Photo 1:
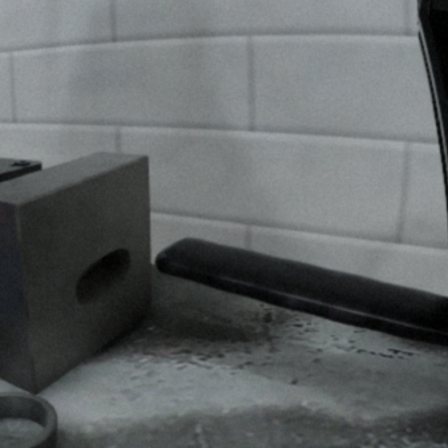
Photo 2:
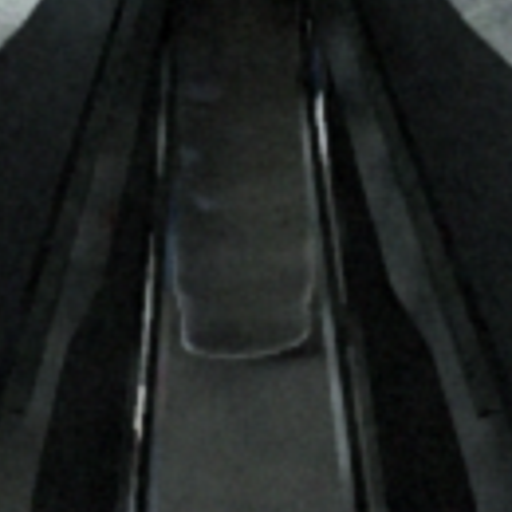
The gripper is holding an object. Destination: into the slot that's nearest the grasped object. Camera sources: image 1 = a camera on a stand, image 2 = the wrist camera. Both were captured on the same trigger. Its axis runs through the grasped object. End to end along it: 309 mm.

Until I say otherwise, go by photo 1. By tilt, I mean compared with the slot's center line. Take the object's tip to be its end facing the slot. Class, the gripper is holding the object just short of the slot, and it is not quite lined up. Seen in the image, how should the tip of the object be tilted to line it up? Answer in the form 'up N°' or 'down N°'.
down 3.2°
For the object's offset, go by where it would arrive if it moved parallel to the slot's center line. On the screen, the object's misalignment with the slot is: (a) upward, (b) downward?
(a) upward
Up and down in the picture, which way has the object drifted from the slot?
Up
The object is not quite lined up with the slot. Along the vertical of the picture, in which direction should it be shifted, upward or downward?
Downward
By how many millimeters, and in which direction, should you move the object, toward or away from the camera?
5 mm toward the camera
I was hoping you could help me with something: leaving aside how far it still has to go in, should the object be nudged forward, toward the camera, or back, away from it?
forward
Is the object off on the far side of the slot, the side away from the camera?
Yes
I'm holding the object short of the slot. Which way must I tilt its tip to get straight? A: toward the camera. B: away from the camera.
B
